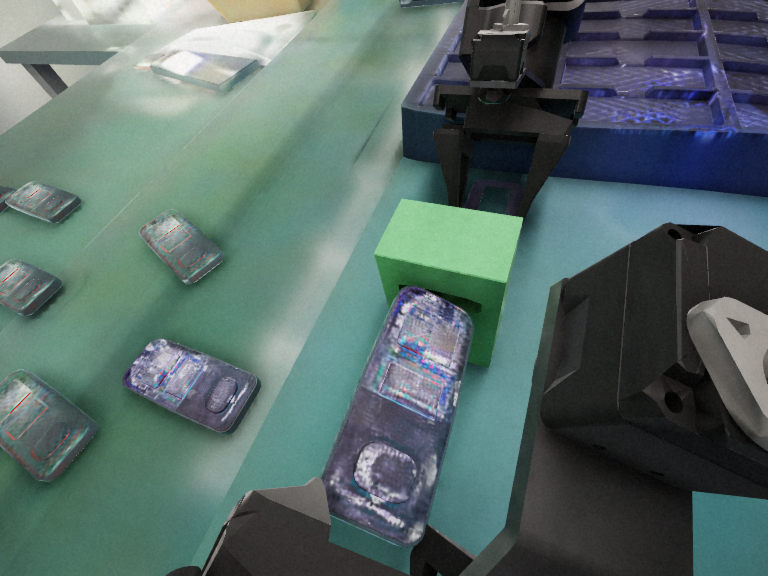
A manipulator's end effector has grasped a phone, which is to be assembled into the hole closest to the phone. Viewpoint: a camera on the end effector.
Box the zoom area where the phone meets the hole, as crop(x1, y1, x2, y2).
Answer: crop(160, 160, 560, 560)
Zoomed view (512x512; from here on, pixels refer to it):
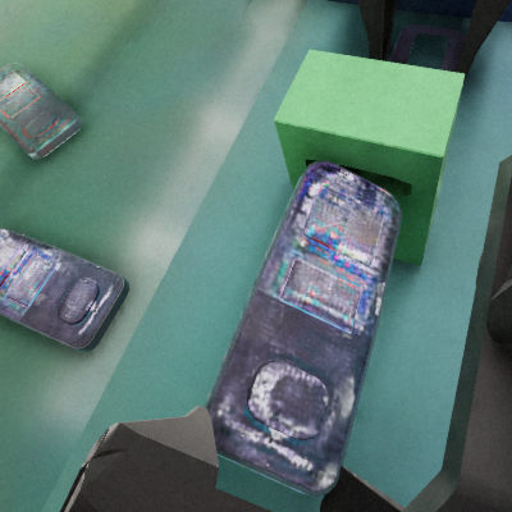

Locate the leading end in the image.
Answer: [355, 179]

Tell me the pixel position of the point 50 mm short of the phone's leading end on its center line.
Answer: [323, 280]

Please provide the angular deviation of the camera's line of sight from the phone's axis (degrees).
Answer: 54°

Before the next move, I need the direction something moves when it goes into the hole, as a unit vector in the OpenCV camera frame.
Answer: [0.37, -0.79, 0.48]

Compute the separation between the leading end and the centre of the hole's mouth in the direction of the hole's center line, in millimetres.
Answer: 1.6 mm

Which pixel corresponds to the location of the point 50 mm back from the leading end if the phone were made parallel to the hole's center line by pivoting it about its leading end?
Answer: [318, 283]

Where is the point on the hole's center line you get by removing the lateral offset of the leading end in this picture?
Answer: [355, 180]

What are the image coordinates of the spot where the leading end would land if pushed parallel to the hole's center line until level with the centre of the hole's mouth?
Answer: [357, 176]

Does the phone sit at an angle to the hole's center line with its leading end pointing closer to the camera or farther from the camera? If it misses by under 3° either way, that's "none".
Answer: Farther

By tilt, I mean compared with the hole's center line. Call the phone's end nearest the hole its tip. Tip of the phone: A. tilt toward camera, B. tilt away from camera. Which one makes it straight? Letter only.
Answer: A

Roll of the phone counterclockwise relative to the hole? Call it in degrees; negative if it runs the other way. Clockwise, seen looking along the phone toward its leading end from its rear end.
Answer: -26

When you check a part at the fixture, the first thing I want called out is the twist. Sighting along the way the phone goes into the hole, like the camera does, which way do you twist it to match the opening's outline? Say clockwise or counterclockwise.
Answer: counterclockwise

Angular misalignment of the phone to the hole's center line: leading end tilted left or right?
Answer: Left

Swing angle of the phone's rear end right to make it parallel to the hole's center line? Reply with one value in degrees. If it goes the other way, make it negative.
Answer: -2

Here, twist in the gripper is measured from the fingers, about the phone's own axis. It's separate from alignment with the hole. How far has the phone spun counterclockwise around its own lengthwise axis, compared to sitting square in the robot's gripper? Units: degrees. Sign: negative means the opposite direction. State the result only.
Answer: 0
